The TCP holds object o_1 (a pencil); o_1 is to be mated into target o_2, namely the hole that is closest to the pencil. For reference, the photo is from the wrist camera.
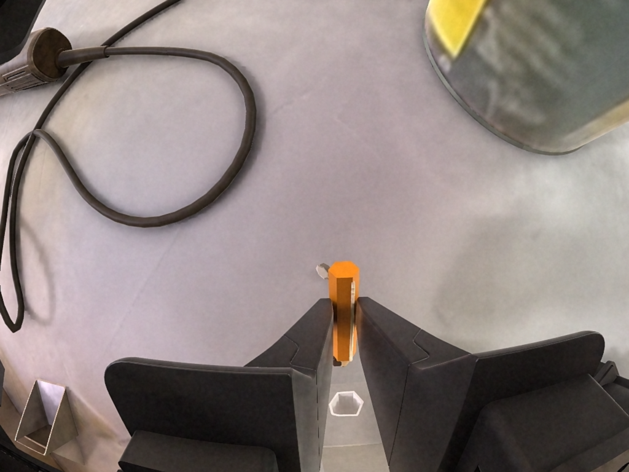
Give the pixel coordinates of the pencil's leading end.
(343, 367)
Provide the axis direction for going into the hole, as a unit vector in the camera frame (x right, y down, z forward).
[0.10, 0.91, 0.39]
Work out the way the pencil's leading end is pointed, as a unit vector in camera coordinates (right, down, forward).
[0.05, 0.86, 0.51]
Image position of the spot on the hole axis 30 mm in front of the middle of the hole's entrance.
(342, 357)
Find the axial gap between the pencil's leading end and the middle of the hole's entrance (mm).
15.5 mm
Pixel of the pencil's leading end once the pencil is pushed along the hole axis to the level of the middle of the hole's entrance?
(344, 389)
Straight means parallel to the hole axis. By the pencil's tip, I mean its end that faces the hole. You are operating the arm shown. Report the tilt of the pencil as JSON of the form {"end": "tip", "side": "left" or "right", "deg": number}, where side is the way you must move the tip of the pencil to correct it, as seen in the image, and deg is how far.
{"end": "tip", "side": "right", "deg": 3}
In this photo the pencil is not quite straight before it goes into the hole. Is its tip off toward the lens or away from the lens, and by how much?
Away from the lens, 7°
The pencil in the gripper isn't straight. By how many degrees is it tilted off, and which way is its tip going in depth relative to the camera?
7°, tip away from the camera
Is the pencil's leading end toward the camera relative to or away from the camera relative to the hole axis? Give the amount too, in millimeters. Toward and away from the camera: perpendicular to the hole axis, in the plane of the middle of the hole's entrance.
away, 8.7 mm
